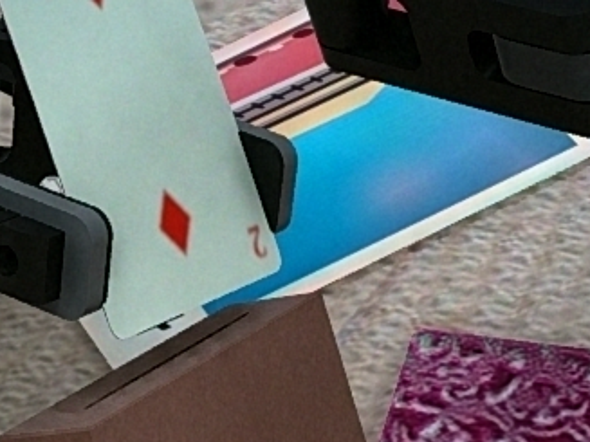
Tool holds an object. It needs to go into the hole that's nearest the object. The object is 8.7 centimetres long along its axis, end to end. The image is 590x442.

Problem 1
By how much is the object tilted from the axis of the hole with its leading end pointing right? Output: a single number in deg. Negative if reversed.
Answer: 2
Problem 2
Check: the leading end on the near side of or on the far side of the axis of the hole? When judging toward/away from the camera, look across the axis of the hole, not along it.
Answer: Near side
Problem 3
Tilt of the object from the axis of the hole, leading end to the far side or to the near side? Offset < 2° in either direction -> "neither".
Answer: Near side
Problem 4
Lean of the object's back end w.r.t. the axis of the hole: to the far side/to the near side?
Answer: Far side
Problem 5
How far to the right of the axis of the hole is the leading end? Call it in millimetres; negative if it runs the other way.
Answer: 10.0
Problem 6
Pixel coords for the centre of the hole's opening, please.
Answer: [169, 359]
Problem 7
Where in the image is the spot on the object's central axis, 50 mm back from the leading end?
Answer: [121, 69]
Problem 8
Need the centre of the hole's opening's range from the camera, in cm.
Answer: 57.6 cm
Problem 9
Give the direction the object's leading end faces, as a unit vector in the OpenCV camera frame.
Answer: [0.33, 0.94, 0.11]
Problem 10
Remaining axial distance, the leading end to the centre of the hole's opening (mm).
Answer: 11.0 mm
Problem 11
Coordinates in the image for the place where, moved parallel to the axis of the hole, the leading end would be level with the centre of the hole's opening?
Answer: [218, 355]
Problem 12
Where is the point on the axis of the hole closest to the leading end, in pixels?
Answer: [153, 309]
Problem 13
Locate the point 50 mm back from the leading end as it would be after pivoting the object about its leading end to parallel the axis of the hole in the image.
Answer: [129, 67]
